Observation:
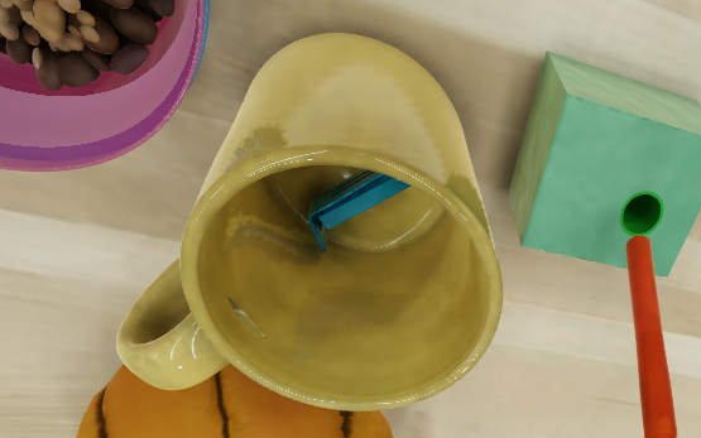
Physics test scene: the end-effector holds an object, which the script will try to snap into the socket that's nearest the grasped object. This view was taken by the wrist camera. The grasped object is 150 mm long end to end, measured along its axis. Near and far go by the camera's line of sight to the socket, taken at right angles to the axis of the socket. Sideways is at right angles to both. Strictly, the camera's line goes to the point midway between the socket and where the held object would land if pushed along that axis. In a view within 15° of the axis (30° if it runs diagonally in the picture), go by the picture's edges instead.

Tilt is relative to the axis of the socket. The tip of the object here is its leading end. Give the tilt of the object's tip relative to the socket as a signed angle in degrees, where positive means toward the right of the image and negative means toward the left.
+13°
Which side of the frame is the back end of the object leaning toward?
Left
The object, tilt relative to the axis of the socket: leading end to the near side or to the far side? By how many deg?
5 degrees to the near side
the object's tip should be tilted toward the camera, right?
no
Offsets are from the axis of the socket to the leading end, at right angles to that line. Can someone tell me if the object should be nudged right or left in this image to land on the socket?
It should be nudged right.
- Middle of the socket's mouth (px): (641, 214)
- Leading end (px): (638, 246)
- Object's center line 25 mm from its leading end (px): (644, 296)
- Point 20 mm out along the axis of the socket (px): (655, 241)
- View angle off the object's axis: 41 degrees
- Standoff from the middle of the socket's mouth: 20.2 mm
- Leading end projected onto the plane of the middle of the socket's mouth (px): (624, 218)
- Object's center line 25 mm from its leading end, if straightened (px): (656, 285)
